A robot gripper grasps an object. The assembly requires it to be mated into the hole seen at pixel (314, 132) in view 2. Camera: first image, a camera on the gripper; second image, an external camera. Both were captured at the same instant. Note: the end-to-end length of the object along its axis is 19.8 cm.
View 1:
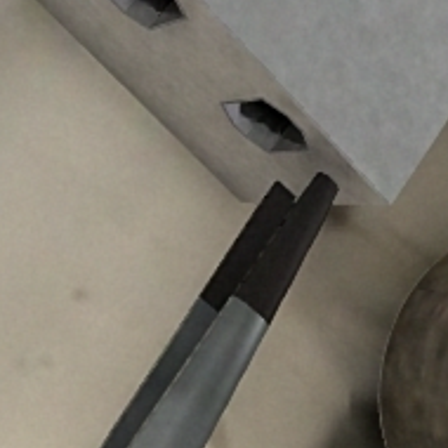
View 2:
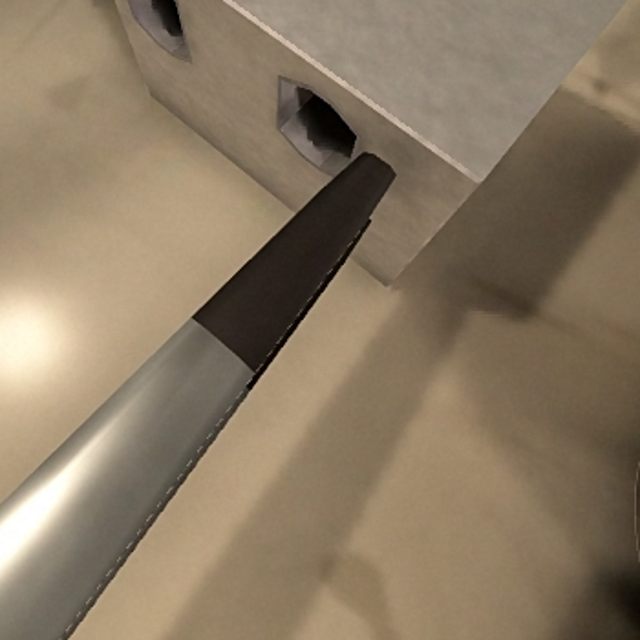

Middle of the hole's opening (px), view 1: (266, 126)
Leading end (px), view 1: (306, 185)
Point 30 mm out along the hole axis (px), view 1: (175, 247)
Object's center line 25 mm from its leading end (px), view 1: (245, 289)
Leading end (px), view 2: (367, 190)
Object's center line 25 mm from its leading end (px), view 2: (250, 325)
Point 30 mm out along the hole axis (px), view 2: (176, 276)
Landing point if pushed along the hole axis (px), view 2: (384, 170)
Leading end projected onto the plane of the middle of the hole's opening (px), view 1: (317, 169)

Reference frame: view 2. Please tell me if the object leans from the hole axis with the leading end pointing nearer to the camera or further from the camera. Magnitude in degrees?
8 degrees further

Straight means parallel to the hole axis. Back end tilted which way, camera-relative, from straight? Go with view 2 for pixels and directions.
Toward the camera.

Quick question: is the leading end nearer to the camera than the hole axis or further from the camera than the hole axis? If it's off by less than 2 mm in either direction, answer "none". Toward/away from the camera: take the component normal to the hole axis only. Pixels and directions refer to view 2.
Nearer

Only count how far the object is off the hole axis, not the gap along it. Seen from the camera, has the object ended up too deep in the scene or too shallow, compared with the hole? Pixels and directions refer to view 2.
Too shallow

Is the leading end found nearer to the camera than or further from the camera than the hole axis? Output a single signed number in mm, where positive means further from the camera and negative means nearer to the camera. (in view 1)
1.8

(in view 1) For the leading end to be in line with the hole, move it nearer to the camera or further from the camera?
Nearer
